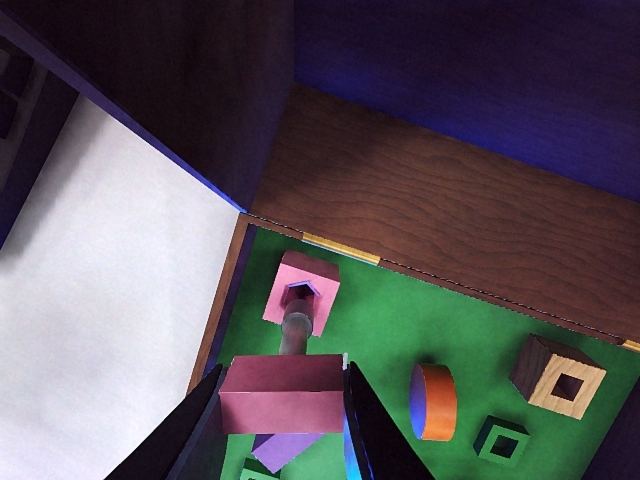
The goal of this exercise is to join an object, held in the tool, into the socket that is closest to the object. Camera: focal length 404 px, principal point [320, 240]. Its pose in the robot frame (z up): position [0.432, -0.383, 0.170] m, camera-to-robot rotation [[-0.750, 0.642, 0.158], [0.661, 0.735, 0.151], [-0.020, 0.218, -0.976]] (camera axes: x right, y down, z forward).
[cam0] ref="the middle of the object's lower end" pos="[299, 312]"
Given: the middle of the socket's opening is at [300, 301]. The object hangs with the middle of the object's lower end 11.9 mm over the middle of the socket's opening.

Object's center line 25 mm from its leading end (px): [294, 342]
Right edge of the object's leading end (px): [314, 315]
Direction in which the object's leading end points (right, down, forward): [0.02, -0.21, 0.98]
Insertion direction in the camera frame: [0.02, -0.22, 0.98]
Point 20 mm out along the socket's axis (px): [297, 321]
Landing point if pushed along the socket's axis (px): [301, 301]
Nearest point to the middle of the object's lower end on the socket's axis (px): [298, 312]
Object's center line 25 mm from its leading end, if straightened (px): [294, 342]

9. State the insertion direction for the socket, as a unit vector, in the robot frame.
[0.00, 0.00, -1.00]

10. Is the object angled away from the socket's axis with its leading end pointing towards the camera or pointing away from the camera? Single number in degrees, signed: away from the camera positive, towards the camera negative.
0.6

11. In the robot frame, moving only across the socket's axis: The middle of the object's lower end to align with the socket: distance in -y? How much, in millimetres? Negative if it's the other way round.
0.3

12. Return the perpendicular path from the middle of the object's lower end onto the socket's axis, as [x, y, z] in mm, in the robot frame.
[0.2, -0.3, 0.0]
